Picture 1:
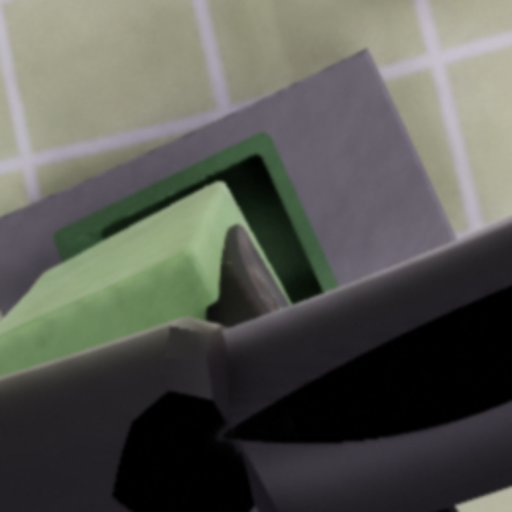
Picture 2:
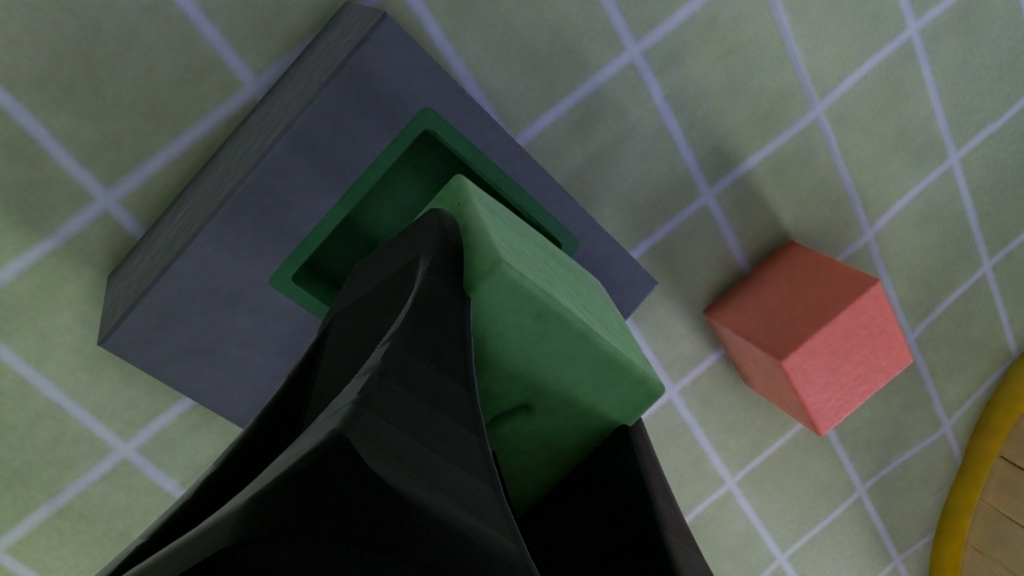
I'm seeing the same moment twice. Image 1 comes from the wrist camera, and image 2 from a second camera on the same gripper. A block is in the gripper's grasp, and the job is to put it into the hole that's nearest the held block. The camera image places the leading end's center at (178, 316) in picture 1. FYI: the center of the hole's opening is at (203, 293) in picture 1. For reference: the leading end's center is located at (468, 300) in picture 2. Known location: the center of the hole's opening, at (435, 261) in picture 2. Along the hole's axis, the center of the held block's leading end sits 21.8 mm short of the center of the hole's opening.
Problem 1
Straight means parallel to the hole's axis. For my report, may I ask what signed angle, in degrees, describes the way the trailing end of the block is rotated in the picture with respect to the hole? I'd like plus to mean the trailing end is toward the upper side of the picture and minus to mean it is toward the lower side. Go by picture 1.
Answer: -9°

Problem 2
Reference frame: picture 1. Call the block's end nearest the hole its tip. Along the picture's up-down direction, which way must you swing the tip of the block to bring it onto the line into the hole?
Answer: Downward
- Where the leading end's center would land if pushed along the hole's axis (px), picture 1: (201, 294)
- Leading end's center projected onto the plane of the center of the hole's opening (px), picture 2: (433, 260)
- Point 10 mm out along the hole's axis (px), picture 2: (450, 278)
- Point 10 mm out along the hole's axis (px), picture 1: (193, 302)

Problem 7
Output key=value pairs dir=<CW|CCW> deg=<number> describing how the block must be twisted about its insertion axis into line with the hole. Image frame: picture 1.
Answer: dir=CW deg=3

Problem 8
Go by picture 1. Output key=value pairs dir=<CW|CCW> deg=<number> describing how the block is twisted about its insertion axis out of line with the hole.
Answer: dir=CCW deg=3

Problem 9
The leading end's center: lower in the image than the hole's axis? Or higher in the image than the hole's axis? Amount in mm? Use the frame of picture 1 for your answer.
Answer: 0 mm
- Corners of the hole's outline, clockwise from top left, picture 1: (64, 237), (259, 151), (347, 346), (148, 425)
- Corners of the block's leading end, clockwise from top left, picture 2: (460, 164), (602, 284), (475, 416), (324, 317)

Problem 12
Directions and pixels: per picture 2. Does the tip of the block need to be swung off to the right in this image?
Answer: No.

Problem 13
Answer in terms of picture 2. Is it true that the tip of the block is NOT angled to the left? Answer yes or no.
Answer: yes
